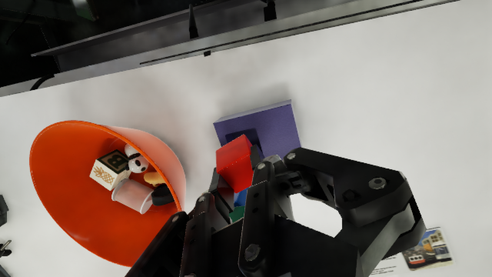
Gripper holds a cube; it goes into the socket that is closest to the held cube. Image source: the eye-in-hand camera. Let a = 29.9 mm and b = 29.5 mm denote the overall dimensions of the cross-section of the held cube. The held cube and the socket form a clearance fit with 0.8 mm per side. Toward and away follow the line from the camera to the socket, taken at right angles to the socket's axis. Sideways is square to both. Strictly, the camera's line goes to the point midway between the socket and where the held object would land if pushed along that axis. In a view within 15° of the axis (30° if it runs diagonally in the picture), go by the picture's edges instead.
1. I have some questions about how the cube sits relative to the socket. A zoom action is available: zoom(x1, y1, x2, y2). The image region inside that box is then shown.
zoom(200, 110, 300, 210)
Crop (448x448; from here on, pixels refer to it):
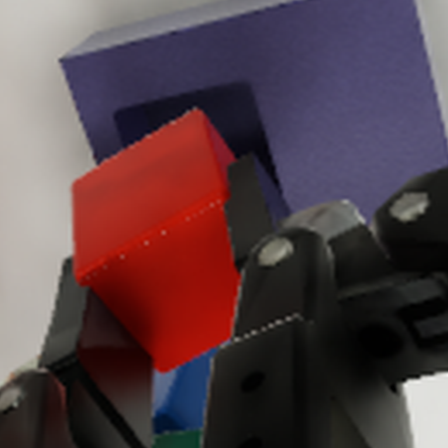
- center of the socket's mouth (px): (199,161)

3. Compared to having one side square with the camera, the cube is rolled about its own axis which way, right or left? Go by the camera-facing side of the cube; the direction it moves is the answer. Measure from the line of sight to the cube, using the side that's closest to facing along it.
left
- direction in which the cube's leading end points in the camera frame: [-0.14, -0.49, 0.86]
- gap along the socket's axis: 16.9 mm

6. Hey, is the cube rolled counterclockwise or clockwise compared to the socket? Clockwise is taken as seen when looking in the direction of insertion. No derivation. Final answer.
counterclockwise

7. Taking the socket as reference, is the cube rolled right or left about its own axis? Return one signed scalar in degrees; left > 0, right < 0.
12
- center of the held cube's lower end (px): (171,195)

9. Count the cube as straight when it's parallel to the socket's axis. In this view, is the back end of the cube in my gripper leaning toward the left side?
No

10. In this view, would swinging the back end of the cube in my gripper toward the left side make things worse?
No
